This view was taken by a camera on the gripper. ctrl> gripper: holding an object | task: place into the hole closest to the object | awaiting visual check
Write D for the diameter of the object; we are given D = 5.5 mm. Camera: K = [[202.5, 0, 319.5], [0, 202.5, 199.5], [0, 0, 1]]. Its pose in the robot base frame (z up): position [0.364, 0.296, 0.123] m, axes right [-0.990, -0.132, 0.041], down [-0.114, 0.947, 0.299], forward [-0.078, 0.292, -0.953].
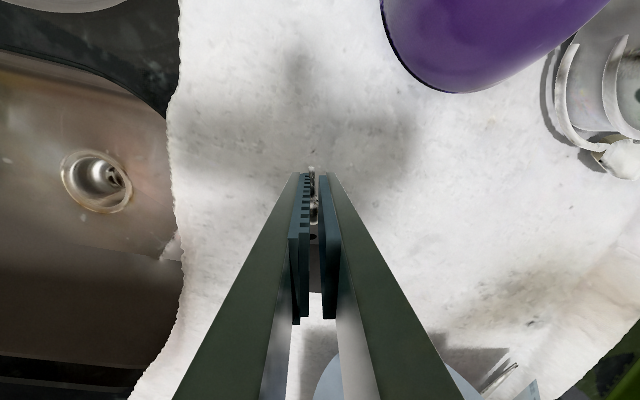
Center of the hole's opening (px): (310, 236)
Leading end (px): (313, 221)
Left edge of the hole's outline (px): (303, 237)
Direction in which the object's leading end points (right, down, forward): [0.00, 0.79, 0.61]
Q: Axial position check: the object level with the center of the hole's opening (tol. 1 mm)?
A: No
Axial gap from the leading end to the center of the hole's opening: 10.9 mm
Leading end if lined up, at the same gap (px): (309, 215)
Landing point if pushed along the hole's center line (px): (314, 243)
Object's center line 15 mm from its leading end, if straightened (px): (311, 188)
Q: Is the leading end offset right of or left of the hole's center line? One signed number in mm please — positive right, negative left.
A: 1.6
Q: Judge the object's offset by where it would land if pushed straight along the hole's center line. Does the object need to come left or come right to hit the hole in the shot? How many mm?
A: Left, 1.6 mm
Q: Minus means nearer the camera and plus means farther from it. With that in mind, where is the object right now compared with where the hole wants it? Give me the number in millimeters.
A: -7.0 mm
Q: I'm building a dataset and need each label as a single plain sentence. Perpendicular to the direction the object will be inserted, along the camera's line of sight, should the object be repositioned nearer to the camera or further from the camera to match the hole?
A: It should be repositioned further from the camera.
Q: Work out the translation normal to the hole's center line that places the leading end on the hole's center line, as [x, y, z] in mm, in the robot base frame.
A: [1.8, 0.3, -6.9]
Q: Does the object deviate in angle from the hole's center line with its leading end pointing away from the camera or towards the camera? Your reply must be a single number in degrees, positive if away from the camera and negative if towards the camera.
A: 20
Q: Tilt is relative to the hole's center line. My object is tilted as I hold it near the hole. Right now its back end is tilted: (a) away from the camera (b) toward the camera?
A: b
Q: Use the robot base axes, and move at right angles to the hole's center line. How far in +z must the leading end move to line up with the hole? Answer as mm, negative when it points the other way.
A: -6.9
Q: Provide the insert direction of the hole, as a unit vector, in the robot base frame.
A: [-0.17, 0.99, 0.00]
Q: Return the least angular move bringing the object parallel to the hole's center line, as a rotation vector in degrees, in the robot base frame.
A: [20, 3, 1]
